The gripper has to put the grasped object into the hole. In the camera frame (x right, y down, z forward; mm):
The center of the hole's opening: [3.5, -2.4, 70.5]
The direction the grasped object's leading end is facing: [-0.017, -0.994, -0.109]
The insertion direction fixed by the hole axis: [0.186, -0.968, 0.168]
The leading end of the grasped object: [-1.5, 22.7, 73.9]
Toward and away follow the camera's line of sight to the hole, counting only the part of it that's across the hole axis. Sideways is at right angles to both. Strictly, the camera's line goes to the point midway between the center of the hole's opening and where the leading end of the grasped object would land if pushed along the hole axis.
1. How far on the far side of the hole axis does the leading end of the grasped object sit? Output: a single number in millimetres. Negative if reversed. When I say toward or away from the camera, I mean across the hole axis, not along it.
8
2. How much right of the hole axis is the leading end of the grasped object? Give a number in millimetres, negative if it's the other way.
0
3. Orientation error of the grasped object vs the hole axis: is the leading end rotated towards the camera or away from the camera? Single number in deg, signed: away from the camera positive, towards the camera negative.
-17
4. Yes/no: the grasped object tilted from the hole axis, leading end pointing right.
No
